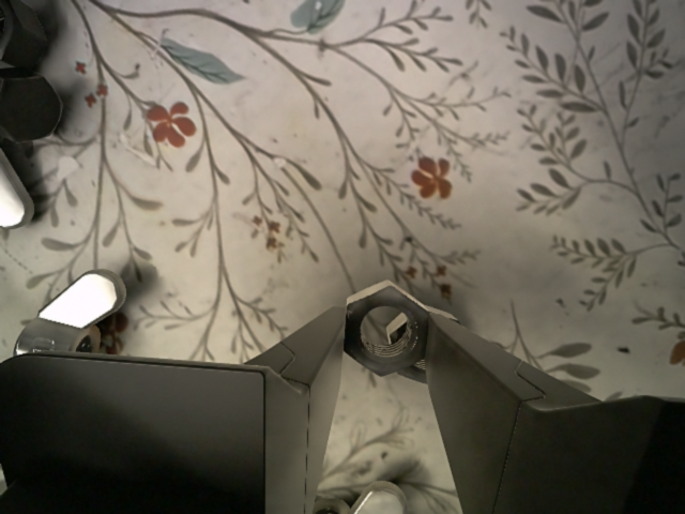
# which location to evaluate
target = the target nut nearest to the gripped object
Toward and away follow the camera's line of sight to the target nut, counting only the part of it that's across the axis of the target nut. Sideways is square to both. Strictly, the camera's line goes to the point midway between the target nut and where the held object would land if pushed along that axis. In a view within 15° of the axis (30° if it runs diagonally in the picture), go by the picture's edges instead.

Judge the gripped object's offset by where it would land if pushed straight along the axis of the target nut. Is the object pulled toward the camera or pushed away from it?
pulled
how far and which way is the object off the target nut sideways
8 mm left
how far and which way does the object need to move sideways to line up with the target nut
8 mm right
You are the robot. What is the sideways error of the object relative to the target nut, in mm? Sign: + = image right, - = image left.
-8 mm
